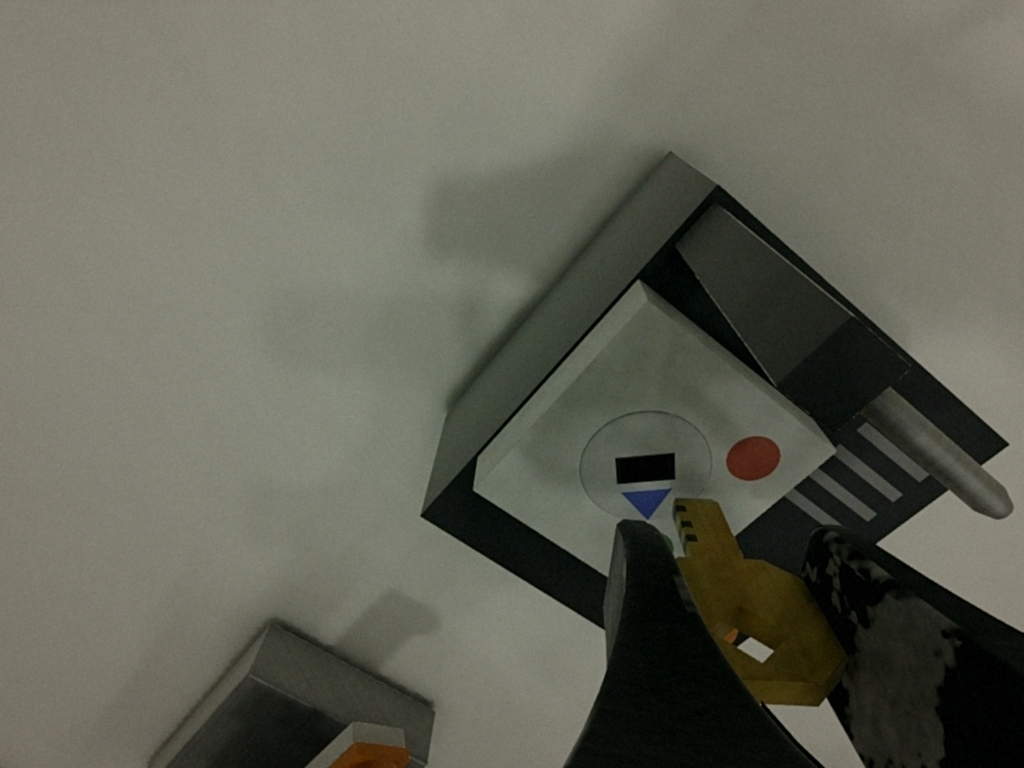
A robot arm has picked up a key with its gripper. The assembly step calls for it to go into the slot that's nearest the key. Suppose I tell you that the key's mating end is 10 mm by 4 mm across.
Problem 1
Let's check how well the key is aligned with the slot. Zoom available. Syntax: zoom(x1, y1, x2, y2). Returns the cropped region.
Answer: zoom(560, 350, 830, 620)
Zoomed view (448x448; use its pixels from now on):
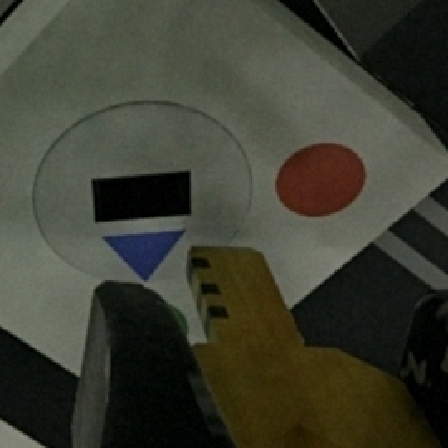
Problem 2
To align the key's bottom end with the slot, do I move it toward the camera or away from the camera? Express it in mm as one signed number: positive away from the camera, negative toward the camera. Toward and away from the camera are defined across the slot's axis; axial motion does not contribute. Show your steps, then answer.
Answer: Leading end at (219, 251), slot at (141, 197)
Gap along the axis ≈ 3.8 mm
Pushed straight in, it lands at (213, 235)
Its miss has a component of 55.5 px away from the camera
Scale that way ≈ 5.95 px/mm
Offset = 55.5 / 5.95 = 9.3 mm
=> -9.3
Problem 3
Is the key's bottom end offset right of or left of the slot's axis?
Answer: Right
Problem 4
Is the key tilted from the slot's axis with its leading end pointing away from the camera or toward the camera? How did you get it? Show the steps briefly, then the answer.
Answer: If it were straight, the key would be seen about 38° from end-on
It's seen about 33° from end-on
Its tail end leans 38 - 33 = 5° toward the camera, so its leading end points away from the camera
=> Away
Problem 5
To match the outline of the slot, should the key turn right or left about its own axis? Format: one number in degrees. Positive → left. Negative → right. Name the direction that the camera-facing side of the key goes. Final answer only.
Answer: +8
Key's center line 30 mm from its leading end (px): (275, 395)
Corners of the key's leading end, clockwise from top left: (187, 241), (254, 243), (251, 262), (185, 260)
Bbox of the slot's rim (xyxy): [96, 174, 186, 218]
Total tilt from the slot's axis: 5°
